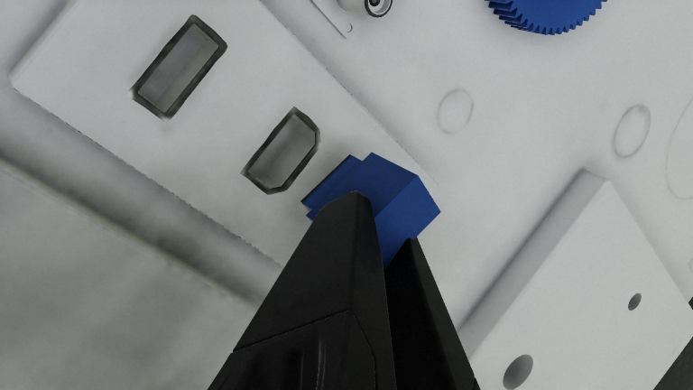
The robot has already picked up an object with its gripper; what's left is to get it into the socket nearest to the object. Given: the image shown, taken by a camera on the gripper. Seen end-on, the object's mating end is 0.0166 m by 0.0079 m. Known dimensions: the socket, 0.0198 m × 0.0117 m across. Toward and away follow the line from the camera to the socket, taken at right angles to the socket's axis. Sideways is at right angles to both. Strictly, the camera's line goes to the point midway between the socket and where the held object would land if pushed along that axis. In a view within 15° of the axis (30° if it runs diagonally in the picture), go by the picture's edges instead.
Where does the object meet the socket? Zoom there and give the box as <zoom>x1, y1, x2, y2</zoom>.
<zoom>180, 50, 450, 320</zoom>
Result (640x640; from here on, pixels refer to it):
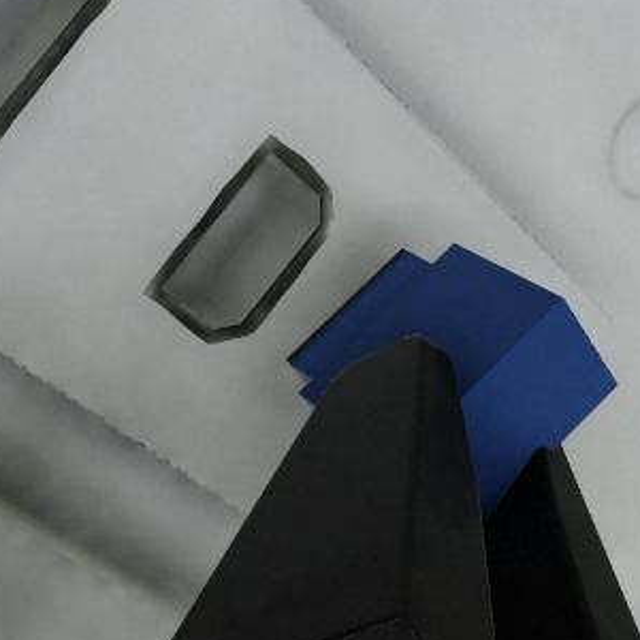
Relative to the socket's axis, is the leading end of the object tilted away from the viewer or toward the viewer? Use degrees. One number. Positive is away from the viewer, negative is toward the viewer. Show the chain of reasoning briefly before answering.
Leading end at (364, 328)
20 mm back along its center line: (472, 399)
If it were straight, that would be at (471, 404)
The difference has a component of 2.7 px toward the viewer
At about 8.12 px/mm, that's 2.7 / 8.12 = 0.3 mm
Its tail end leans asin(0.3 / 20) = 1° that way, so its leading end points away from the viewer
Final answer: 1
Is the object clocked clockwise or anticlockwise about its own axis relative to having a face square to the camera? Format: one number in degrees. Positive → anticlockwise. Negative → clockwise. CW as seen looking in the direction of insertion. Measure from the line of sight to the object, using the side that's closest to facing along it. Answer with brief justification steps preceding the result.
Across its leading end, its midline runs from (306, 384) to (421, 273)
Square to the camera, that would run from (320, 396) to (408, 260)
So it's rolled about 16° clockwise
Final answer: -16
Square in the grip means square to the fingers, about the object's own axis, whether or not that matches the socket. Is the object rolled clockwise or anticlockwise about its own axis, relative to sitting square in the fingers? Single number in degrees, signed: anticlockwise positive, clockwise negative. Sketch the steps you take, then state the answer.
Across its leading end, its midline runs from (306, 384) to (421, 273)
Square in the fingers, that would run from (318, 395) to (410, 262)
So it's rolled about 14° clockwise
Final answer: -14
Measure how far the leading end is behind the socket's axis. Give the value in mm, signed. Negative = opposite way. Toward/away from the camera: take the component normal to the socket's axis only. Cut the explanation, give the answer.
2.4
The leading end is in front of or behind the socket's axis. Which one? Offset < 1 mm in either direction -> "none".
behind
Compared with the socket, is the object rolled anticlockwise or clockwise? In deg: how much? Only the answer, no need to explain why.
clockwise, 10 degrees
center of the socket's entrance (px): (250, 248)
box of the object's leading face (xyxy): [290, 248, 429, 396]
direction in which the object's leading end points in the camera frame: [-0.51, -0.33, 0.79]
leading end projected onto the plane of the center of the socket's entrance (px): (265, 258)
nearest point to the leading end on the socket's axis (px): (348, 318)
